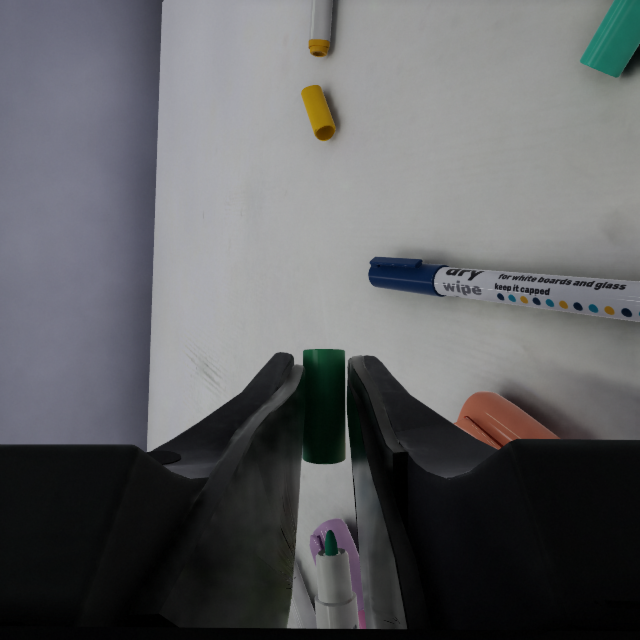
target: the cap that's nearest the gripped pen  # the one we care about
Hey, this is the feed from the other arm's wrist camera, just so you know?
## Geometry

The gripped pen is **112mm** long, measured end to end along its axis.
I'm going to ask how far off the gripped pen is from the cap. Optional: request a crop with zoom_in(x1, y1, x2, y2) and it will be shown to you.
zoom_in(150, 350, 440, 640)
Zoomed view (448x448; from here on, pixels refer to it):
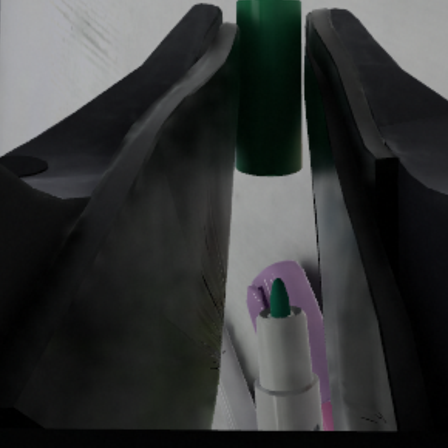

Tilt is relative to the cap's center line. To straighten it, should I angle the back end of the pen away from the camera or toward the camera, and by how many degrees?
Away from the camera, 3 degrees

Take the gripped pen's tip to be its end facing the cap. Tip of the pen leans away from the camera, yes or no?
Yes

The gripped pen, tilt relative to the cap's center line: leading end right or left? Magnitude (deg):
5 degrees left
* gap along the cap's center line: 0.0208 m
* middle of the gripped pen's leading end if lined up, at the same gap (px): [268, 289]
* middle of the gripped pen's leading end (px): [277, 278]

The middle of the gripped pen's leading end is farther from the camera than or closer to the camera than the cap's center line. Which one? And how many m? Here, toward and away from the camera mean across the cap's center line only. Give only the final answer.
0.0070 m farther
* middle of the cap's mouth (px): [268, 170]

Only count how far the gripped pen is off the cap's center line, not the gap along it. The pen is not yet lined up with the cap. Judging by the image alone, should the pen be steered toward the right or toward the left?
Toward the left
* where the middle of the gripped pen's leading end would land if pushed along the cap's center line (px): [277, 164]
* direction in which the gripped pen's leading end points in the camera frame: [-0.09, -0.99, 0.13]
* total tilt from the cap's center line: 6 degrees
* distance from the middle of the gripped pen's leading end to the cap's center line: 0.0072 m
